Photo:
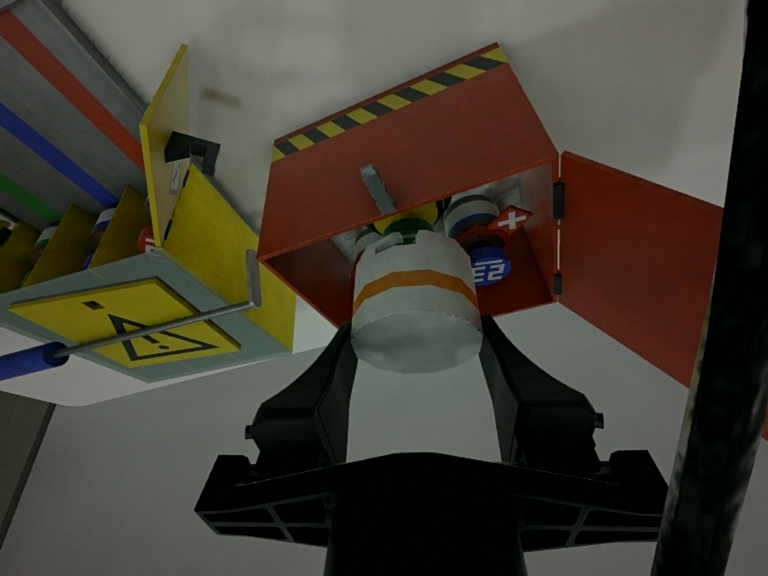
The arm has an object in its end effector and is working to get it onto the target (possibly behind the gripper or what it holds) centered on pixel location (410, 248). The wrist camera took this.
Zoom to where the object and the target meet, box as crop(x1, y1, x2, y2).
crop(300, 120, 540, 360)
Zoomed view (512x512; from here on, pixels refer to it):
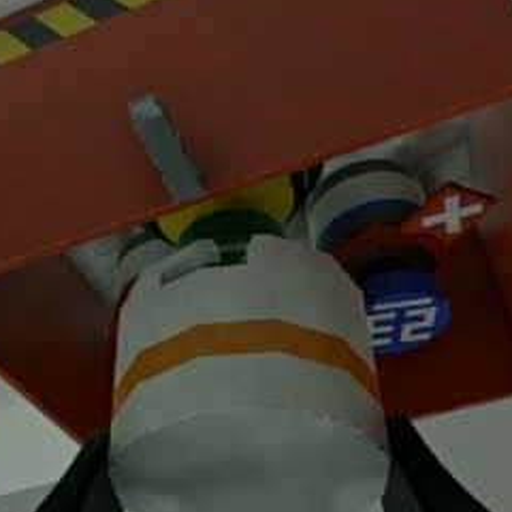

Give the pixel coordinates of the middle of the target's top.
x=234, y=274

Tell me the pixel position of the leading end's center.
x=241, y=321

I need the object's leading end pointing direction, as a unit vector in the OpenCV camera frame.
[0.01, -0.80, 0.61]

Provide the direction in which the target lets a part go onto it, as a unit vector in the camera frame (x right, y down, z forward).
[-0.07, -0.83, 0.56]

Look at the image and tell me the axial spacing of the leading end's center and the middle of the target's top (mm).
20.5 mm

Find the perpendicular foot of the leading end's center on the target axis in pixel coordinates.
x=243, y=332

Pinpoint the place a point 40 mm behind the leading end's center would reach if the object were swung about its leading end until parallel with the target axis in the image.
x=261, y=456

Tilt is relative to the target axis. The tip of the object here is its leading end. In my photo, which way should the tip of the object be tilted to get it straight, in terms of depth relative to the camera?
Toward the camera

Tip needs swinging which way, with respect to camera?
Toward the camera.

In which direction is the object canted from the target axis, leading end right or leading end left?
right

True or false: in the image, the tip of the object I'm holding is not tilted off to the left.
True

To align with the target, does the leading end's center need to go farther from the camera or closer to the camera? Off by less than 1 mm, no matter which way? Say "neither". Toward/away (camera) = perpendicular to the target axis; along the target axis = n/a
farther

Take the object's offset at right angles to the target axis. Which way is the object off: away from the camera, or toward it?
toward

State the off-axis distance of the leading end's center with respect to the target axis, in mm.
5.1 mm
